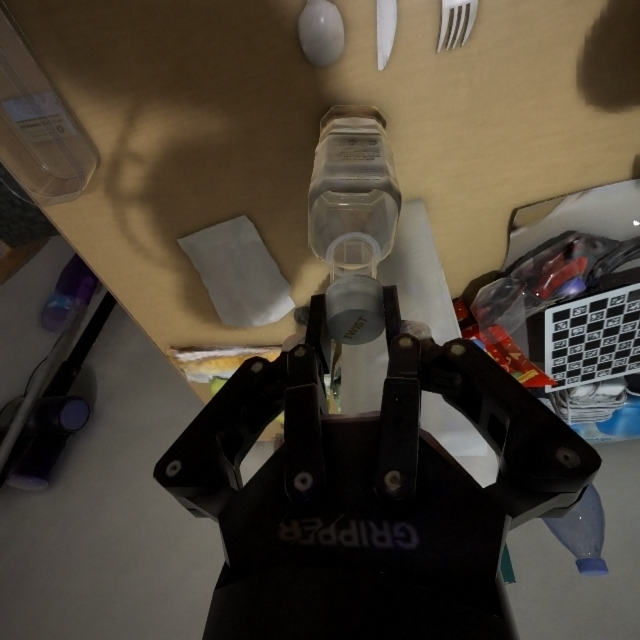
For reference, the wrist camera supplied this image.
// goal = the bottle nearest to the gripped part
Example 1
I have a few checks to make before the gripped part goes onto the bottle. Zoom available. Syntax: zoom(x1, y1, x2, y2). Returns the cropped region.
zoom(290, 230, 410, 350)
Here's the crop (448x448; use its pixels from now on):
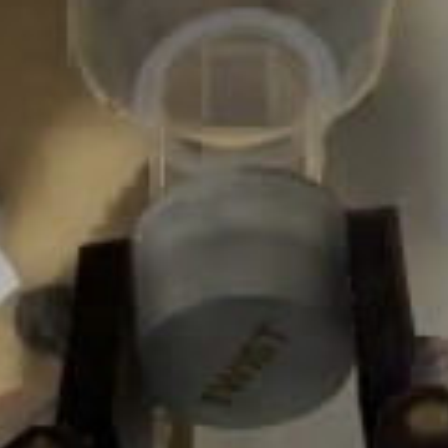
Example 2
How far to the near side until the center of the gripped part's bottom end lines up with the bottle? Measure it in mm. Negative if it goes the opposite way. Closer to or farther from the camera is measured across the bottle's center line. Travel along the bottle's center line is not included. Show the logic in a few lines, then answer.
Leading end at [240, 247], bottle at [236, 182]
Gap along the axis ≈ 11.6 mm
Pushed straight on, it lands at [239, 195]
Its miss has a component of 12.5 px to the far side
Scale that way ≈ 5.3 px/mm
Offset = 12.5 / 5.3 = 2.4 mm
Answer: 2.4
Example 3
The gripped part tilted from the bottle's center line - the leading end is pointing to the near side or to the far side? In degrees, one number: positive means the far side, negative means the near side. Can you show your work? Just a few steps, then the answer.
If it were straight, the gripped part would be seen about 42° from end-on
It's seen about 46° from end-on
Its back end leans 46 - 42 = 4° to the far side, so its leading end points to the near side
Answer: -4
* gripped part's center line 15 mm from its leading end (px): [243, 328]
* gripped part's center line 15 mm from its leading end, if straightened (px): [240, 322]
